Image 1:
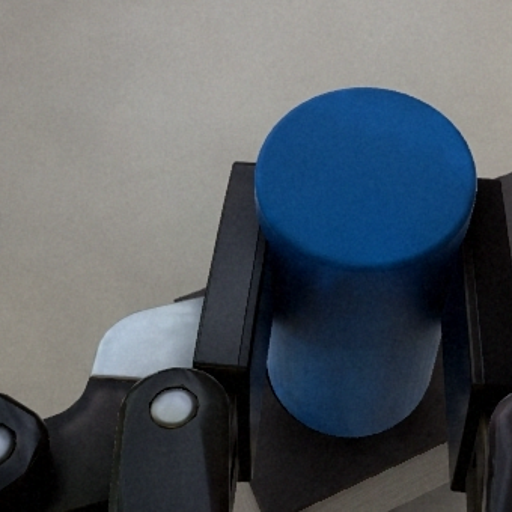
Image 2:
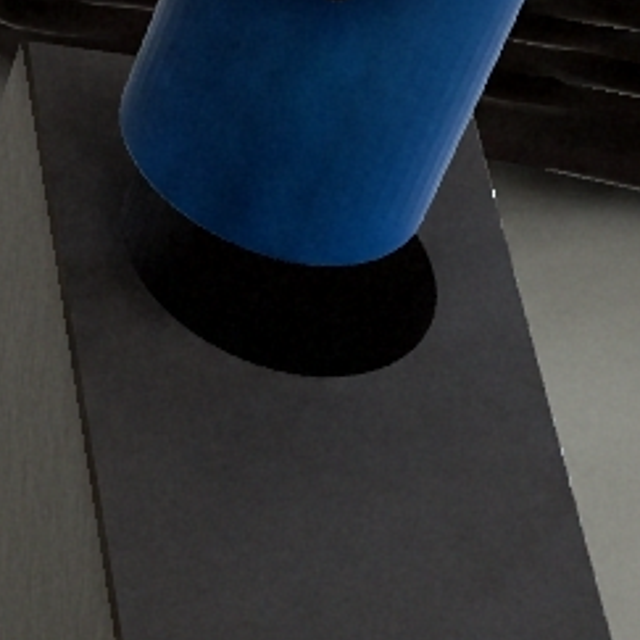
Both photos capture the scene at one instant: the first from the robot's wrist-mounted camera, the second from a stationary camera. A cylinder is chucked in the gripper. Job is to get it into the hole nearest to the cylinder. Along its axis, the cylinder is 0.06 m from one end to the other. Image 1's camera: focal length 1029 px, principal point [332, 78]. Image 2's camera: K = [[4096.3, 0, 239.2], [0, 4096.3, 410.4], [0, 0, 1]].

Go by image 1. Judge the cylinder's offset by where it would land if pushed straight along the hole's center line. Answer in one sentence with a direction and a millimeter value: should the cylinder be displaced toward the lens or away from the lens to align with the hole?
It should be displaced 3.9 mm away from the lens.
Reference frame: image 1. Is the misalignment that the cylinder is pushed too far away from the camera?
No
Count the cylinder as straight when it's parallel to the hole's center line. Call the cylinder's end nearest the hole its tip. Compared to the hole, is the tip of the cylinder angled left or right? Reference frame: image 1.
Right.
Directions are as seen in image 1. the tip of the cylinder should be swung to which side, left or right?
left
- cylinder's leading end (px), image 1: [350, 357]
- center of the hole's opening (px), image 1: [346, 356]
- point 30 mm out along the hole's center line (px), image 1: [366, 283]
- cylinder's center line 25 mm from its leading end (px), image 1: [355, 293]
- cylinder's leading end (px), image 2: [270, 160]
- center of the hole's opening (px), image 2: [280, 253]
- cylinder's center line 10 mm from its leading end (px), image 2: [308, 72]
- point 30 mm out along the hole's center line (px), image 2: [385, 2]
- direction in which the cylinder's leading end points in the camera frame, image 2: [-0.32, 0.72, 0.61]
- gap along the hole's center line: 9.0 mm
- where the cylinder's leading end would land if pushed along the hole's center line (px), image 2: [240, 233]
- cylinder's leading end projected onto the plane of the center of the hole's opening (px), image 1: [344, 377]
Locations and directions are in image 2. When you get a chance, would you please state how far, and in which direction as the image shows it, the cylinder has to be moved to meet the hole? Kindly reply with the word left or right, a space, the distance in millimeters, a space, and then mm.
right 3.9 mm
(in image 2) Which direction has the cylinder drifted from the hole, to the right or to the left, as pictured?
It has drifted to the left.
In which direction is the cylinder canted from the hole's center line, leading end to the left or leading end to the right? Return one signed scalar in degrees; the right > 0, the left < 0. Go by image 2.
-0.8
